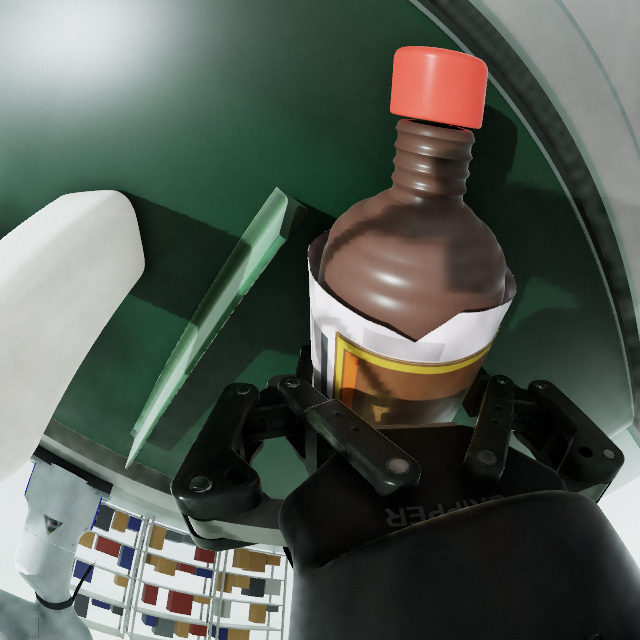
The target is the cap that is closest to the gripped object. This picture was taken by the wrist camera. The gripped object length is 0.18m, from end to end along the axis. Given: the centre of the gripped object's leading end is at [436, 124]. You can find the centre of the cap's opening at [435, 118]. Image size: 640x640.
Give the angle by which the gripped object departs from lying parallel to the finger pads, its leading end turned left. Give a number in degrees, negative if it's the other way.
0
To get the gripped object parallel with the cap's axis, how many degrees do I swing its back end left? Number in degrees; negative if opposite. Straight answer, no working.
0
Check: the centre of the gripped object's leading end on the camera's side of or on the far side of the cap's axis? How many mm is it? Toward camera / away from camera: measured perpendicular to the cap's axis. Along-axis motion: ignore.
Can't tell exactly from this view: somewhere between 22 mm to the camera's side and 4 mm to the far side. I'd look again from closer, or from another side.
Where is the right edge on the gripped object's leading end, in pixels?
[474, 132]
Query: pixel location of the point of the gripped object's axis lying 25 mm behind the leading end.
[426, 199]
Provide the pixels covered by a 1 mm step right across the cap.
3.4
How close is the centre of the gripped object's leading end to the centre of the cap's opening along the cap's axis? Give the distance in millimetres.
2 mm
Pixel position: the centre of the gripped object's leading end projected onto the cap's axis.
[435, 124]
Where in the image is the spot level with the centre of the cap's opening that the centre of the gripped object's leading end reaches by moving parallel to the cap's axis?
[437, 119]
